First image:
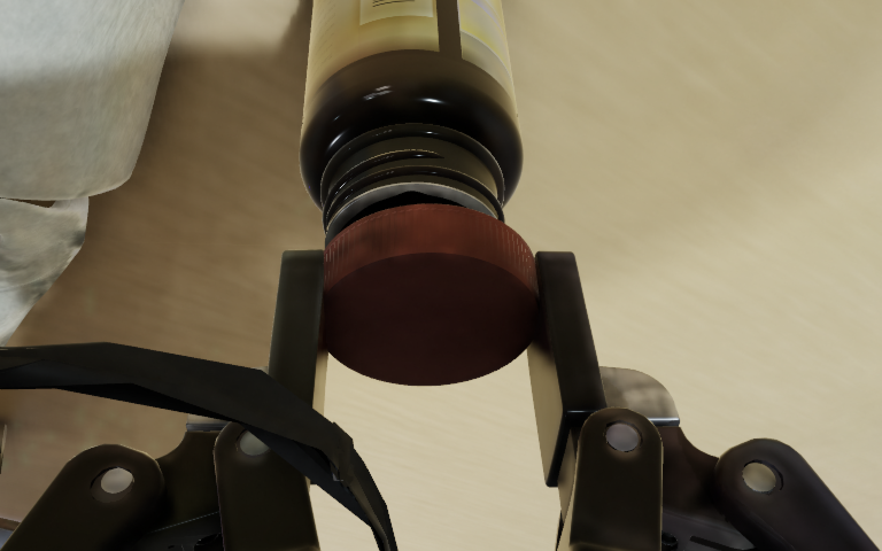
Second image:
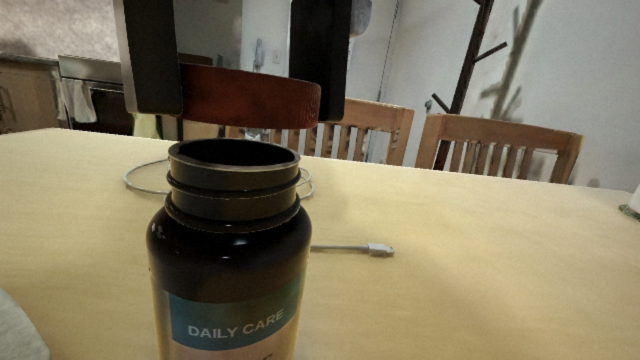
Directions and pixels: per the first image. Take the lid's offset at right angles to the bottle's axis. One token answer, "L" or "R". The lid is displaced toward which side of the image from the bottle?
R
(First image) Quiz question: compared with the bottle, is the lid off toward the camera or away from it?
Toward it
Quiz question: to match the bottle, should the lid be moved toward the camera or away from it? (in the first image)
Away from it
